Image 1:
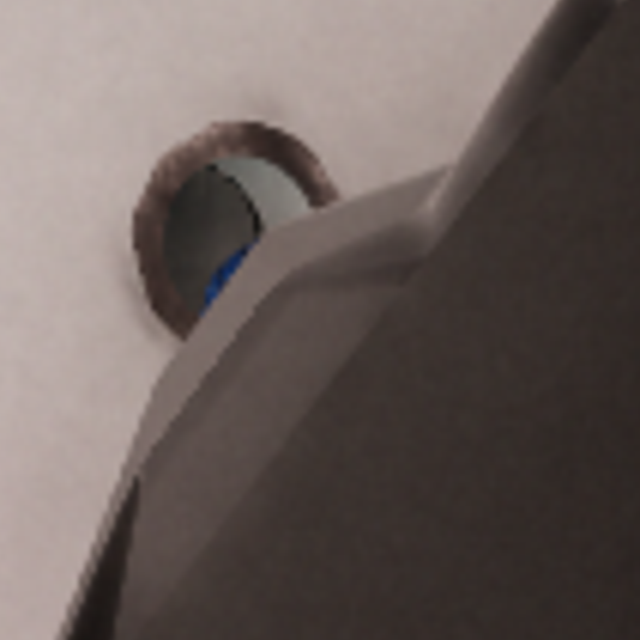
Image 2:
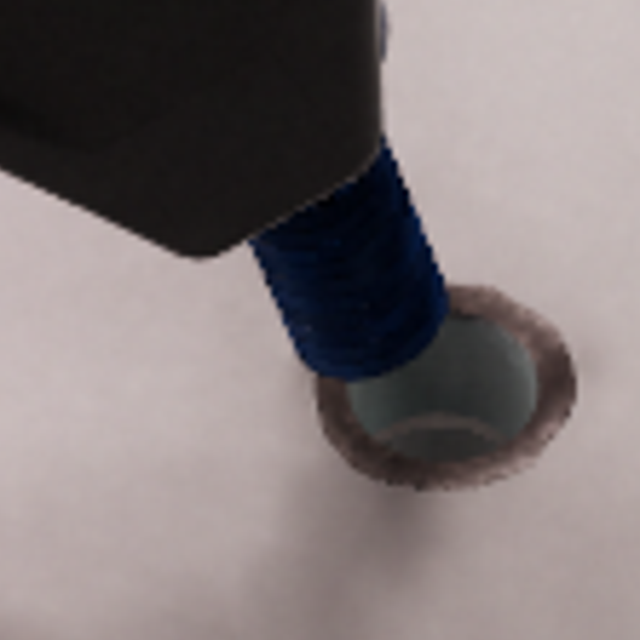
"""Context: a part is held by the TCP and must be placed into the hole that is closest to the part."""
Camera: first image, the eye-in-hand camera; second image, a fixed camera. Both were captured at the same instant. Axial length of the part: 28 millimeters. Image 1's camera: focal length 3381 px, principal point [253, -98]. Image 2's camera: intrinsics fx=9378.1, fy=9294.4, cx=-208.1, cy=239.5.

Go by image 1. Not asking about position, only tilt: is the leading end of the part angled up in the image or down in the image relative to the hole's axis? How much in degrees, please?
up, 12 degrees

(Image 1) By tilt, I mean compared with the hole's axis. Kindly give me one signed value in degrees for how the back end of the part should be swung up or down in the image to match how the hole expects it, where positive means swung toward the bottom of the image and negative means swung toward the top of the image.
-12°

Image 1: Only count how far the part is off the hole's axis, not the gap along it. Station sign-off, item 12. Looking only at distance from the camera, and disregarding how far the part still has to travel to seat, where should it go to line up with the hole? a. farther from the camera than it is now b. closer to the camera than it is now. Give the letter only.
a

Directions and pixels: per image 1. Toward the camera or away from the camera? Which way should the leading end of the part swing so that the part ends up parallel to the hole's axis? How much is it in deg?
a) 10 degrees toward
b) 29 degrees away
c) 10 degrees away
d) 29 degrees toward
a

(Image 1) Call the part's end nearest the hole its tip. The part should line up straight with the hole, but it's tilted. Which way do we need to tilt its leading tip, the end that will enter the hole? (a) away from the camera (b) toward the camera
b

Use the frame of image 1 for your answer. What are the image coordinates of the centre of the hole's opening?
[243, 242]

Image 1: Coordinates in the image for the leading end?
[274, 309]

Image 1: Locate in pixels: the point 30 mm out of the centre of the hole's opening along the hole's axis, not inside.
[477, 231]

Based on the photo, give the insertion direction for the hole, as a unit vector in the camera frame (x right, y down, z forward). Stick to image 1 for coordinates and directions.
[-0.36, 0.11, 0.93]

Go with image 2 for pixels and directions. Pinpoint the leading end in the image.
[371, 319]

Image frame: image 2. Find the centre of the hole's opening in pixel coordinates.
[443, 386]

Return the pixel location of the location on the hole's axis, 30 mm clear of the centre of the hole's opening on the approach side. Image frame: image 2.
[452, 12]

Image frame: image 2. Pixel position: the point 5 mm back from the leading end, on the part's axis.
[344, 255]

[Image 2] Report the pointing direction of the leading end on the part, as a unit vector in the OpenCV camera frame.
[0.30, 0.62, 0.72]

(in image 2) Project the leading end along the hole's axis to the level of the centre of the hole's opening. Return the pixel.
[370, 397]

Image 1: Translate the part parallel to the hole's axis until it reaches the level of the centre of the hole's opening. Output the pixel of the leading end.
[230, 309]

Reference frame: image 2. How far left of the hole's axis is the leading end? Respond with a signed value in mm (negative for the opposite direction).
4

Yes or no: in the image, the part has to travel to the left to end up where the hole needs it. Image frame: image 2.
No
